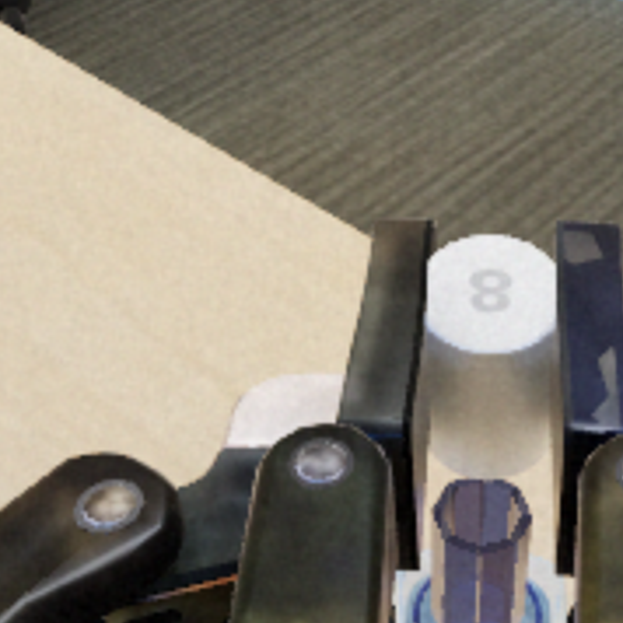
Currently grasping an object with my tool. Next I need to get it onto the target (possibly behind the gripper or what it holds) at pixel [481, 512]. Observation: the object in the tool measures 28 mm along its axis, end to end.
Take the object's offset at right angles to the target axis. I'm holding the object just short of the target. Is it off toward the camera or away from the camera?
It's off away from the camera.

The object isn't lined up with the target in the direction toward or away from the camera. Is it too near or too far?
Too far

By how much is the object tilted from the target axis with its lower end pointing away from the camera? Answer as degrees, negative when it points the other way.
10

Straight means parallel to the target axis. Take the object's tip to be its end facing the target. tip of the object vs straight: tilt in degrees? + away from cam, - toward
+10°

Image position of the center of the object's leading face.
(488, 419)

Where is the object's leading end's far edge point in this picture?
(490, 361)

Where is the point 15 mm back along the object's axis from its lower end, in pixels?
(489, 353)

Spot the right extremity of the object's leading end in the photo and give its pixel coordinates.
(557, 422)

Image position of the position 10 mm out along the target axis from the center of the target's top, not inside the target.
(483, 465)

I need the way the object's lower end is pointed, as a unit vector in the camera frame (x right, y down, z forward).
[0.02, 0.64, 0.77]

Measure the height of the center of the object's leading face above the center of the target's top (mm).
15.3

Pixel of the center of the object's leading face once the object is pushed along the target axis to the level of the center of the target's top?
(485, 493)

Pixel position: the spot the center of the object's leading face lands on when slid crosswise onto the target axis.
(484, 438)

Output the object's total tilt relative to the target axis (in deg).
10
